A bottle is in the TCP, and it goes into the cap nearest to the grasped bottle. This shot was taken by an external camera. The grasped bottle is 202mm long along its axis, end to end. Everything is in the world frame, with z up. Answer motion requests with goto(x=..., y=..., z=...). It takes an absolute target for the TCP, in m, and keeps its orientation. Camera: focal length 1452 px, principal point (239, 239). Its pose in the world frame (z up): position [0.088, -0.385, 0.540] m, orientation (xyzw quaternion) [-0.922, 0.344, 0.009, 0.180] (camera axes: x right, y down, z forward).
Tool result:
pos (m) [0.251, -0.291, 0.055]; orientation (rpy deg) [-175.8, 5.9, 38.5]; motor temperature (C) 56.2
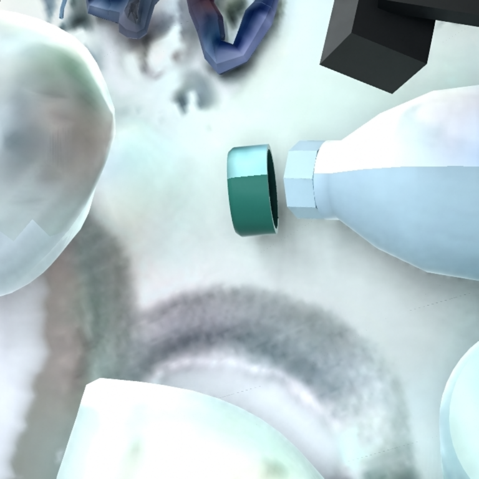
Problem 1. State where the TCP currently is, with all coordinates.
[0.251, -0.291, 0.055]
